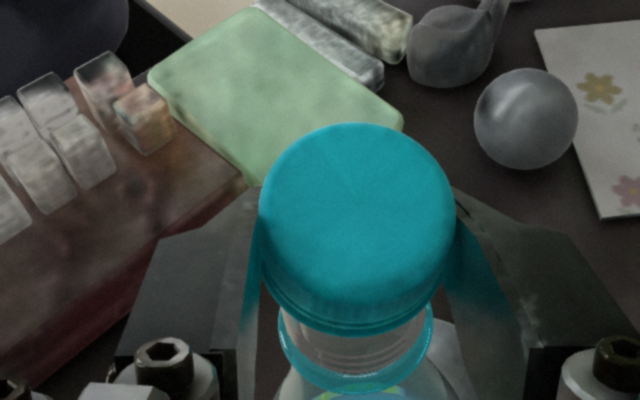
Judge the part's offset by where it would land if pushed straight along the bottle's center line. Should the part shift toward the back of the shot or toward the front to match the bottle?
Toward the front
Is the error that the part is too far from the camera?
Yes
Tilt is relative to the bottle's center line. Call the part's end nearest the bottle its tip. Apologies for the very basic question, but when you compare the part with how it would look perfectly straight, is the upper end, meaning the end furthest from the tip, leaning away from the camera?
No
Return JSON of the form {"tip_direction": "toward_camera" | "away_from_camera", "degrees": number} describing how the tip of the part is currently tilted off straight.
{"tip_direction": "away_from_camera", "degrees": 13}
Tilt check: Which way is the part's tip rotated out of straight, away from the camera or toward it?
The tip is rotated 13° away from the camera.
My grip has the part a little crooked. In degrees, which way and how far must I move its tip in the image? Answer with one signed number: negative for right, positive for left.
-5°
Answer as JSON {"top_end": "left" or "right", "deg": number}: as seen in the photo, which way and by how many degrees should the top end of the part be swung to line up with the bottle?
{"top_end": "left", "deg": 5}
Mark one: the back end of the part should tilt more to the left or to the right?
left
